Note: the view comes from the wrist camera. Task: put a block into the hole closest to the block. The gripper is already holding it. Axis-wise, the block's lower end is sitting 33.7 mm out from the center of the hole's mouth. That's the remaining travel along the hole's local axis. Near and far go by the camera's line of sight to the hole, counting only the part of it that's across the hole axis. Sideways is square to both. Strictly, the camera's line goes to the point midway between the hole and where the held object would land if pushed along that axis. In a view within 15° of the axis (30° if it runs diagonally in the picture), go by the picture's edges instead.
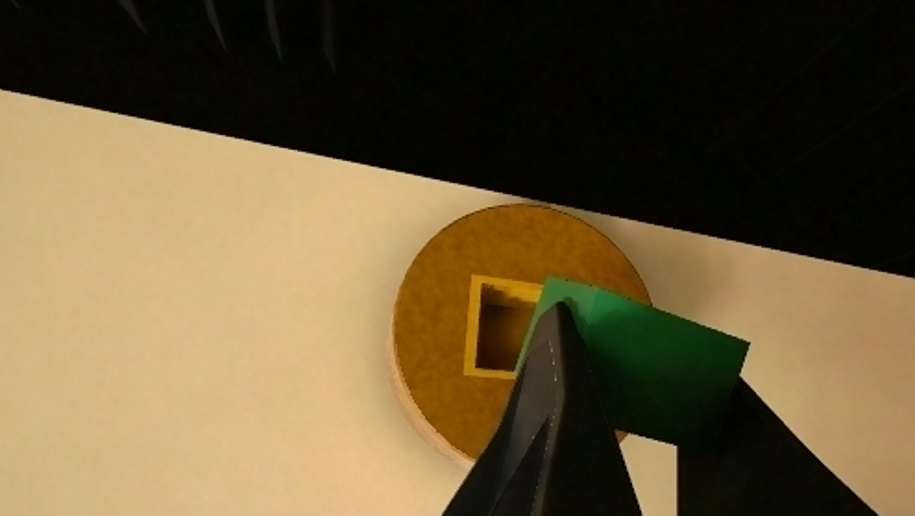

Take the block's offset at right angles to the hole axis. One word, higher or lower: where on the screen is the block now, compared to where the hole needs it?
lower
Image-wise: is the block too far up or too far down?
Too far down
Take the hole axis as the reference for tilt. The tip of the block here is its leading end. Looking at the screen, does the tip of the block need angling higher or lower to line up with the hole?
Lower
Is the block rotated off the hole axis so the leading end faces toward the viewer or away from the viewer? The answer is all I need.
Away
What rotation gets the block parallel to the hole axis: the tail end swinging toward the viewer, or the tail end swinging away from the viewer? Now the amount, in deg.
Away, 14°
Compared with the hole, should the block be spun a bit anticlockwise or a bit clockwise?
anticlockwise
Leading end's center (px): (595, 344)
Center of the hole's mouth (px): (538, 331)
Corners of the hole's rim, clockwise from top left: (481, 282), (595, 299), (594, 378), (475, 368)
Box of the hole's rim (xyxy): [475, 282, 595, 378]
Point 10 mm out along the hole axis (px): (549, 324)
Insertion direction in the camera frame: [-0.38, 0.27, 0.88]
